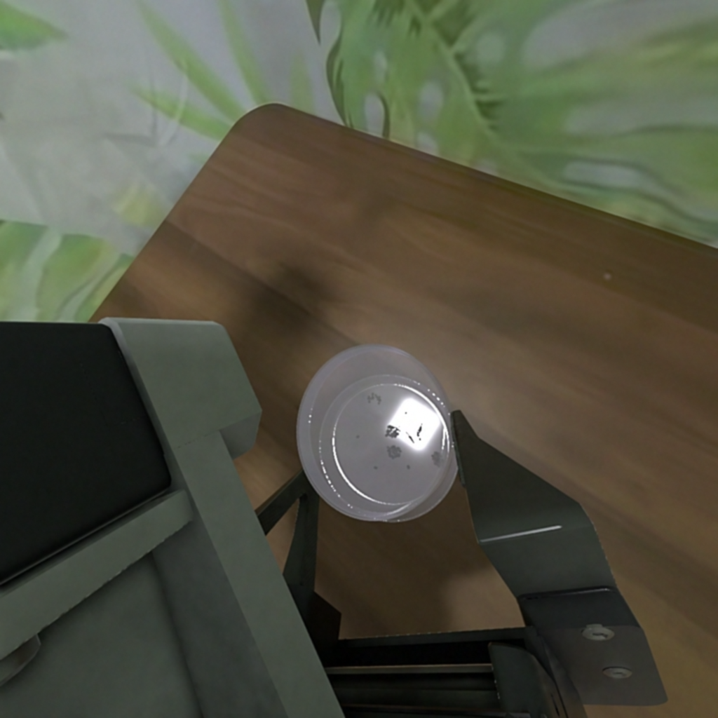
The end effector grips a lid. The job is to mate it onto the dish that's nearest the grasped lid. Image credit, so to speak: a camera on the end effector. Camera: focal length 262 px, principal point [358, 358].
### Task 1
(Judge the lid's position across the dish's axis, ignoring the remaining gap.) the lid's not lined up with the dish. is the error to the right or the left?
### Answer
to the left
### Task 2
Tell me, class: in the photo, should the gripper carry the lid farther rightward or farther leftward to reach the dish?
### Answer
It should carry it farther rightward.
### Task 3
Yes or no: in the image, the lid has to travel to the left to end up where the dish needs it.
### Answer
No
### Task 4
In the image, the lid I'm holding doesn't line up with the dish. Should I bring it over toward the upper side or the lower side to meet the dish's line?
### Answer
lower
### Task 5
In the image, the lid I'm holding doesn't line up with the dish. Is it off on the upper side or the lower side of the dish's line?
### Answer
upper
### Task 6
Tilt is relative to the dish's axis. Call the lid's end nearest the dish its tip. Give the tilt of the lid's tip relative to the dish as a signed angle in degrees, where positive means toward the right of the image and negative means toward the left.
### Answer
+16.0°
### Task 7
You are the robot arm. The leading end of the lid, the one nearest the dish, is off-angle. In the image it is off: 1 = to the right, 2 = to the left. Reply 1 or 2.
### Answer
1
